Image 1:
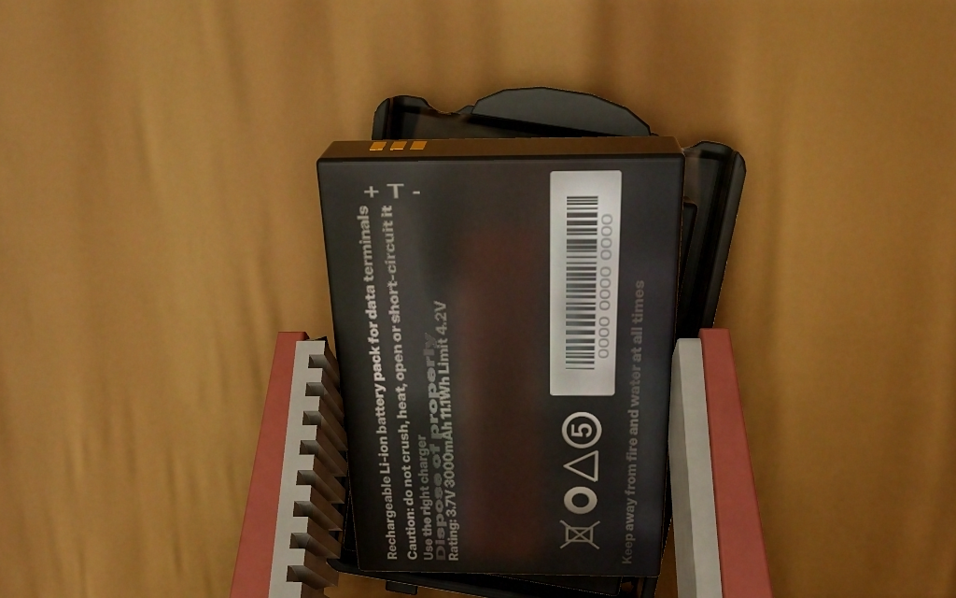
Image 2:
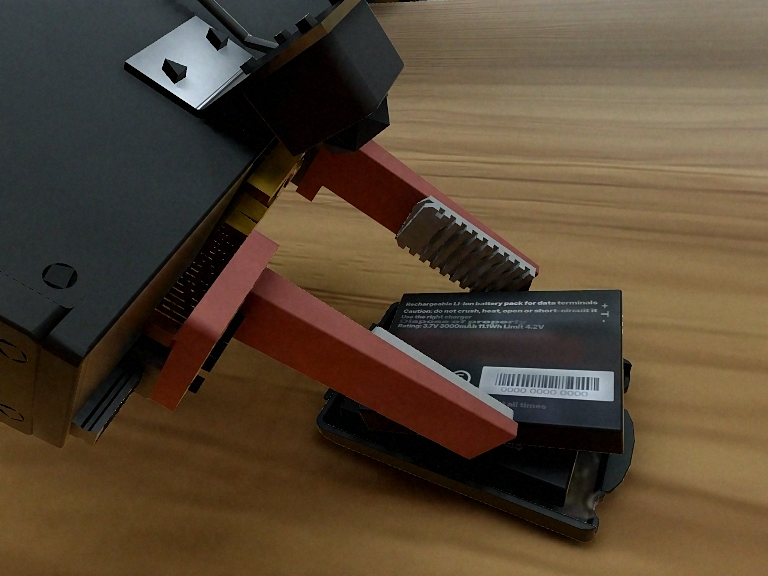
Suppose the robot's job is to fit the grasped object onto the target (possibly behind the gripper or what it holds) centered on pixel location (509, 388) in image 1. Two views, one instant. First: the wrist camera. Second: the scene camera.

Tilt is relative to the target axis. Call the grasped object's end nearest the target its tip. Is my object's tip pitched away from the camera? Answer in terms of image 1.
No.
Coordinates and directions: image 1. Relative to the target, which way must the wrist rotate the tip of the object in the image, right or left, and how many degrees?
Right, 2 degrees
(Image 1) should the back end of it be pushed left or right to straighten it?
left
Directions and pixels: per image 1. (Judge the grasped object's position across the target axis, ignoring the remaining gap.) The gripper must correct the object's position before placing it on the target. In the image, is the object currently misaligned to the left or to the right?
To the left
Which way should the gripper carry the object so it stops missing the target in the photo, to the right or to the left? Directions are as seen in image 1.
It should carry it to the right.
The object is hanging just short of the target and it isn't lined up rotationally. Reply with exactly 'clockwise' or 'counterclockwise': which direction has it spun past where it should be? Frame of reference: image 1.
counterclockwise
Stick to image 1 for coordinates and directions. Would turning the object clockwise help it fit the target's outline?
Yes.
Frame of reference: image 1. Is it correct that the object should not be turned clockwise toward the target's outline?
No
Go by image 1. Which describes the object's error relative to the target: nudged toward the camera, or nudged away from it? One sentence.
It's nudged toward the camera.
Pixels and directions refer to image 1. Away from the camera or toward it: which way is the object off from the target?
toward
